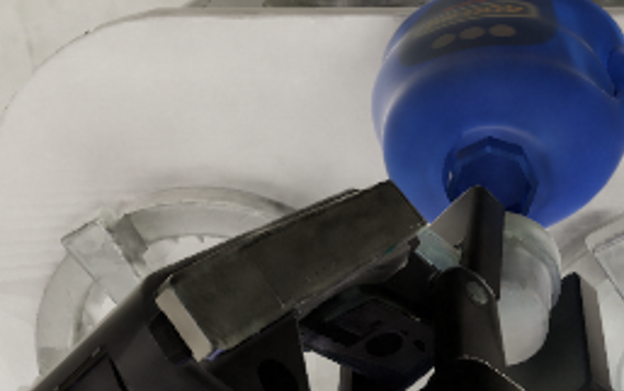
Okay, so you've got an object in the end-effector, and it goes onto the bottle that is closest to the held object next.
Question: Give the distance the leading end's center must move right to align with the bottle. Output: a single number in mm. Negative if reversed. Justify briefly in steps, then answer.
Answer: Leading end at (500, 260), bottle at (491, 189)
Gap along the axis ≈ 10.7 mm
Pushed straight on, it lands at (500, 239)
Its miss has a component of 9.1 px right
Scale that way ≈ 4.62 px/mm
Offset = 9.1 / 4.62 = 2.0 mm
Answer: -2.0

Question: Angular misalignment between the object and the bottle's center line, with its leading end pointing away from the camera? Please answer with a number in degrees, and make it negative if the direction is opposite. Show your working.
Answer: Leading end at (500, 260)
10 mm back along its center line: (500, 287)
If it were straight, that would be at (501, 282)
The difference has a component of 5.8 px away from the camera
At about 4.45 px/mm, that's 5.8 / 4.45 = 1.3 mm
Its rear end leans asin(1.3 / 10) = 7° that way, so its leading end points toward the camera
Answer: -7

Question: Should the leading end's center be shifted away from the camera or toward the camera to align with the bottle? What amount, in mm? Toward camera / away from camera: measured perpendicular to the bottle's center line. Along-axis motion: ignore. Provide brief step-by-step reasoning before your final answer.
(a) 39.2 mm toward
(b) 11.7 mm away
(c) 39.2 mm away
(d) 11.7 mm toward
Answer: Leading end at (500, 260), bottle at (491, 189)
Gap along the axis ≈ 10.7 mm
Pushed straight on, it lands at (500, 239)
Its miss has a component of 49.8 px away from the camera
Scale that way ≈ 4.24 px/mm
Offset = 49.8 / 4.24 = 11.7 mm
Answer: d
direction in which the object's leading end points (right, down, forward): [0.10, -0.50, 0.86]
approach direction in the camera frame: [0.08, -0.38, 0.92]
